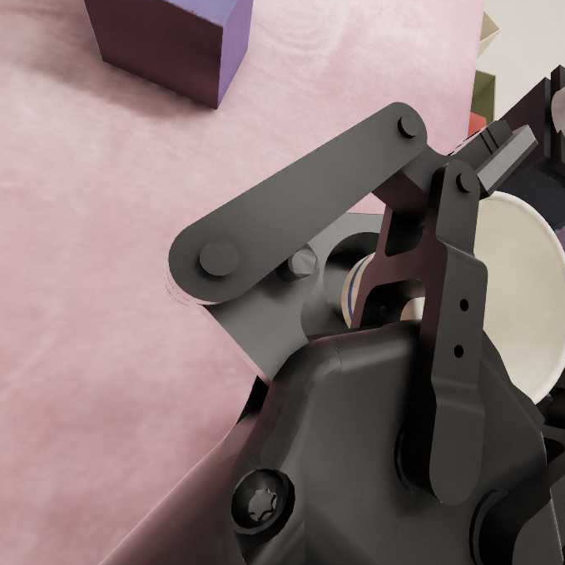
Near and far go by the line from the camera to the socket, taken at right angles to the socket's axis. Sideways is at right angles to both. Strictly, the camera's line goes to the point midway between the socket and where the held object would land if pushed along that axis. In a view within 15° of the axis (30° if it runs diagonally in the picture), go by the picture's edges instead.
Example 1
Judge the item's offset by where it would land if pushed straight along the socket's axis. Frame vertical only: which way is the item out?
Toward the bottom
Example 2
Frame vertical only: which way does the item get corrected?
Toward the top
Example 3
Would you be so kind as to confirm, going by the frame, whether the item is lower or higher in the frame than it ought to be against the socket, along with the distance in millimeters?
Lower, 11.3 mm
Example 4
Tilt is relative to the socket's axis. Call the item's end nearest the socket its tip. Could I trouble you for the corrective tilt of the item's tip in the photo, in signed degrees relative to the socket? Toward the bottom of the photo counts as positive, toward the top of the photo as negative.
+11°
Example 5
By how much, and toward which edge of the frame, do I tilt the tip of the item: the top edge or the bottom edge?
11° toward the bottom edge
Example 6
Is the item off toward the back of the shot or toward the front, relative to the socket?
Toward the front
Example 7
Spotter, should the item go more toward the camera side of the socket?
No
